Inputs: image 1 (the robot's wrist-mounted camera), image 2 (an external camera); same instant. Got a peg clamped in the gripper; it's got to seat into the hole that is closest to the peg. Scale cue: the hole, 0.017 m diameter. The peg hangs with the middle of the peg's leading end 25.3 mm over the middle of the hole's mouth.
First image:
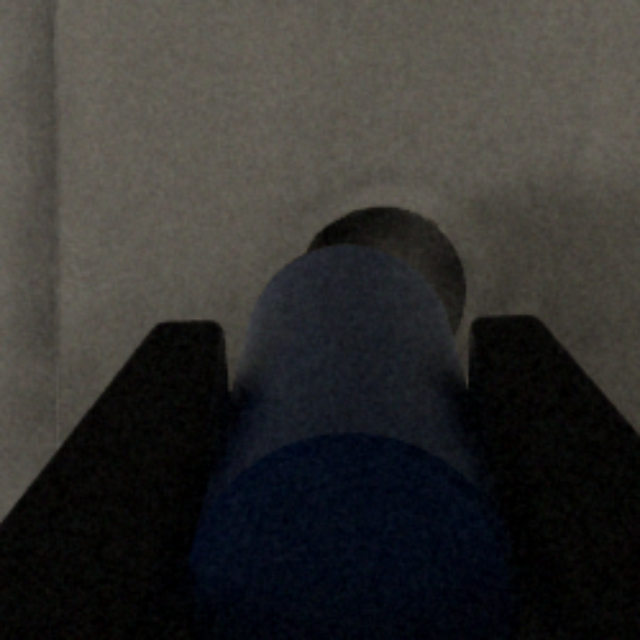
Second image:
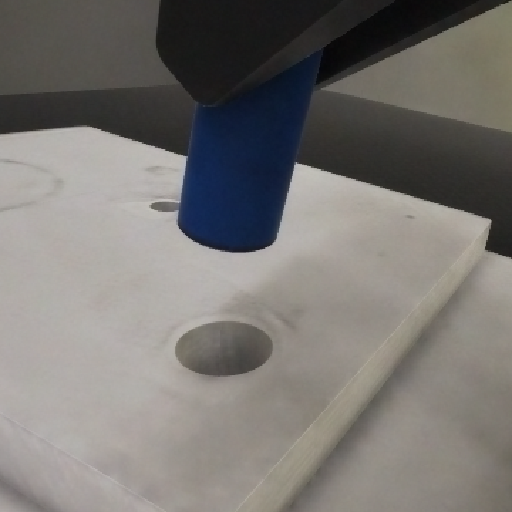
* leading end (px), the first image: [349, 344]
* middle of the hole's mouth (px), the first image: [384, 299]
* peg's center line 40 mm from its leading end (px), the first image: [351, 533]
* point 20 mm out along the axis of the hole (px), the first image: [389, 317]
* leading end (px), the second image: [228, 228]
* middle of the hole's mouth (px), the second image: [225, 345]
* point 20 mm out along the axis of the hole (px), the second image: [232, 249]
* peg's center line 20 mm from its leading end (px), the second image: [252, 113]
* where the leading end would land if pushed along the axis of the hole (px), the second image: [219, 357]
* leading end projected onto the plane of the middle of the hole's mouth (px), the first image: [349, 317]
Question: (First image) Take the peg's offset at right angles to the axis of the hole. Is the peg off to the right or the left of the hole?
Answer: It's off to the left.
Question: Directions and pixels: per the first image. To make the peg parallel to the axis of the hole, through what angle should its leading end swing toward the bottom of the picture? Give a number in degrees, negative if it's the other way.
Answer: 8
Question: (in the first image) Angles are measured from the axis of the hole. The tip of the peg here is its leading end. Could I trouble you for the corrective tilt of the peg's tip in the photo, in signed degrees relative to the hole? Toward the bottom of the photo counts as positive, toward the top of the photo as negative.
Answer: +8°
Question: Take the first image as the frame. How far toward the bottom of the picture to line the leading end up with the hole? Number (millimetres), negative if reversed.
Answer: -1.6
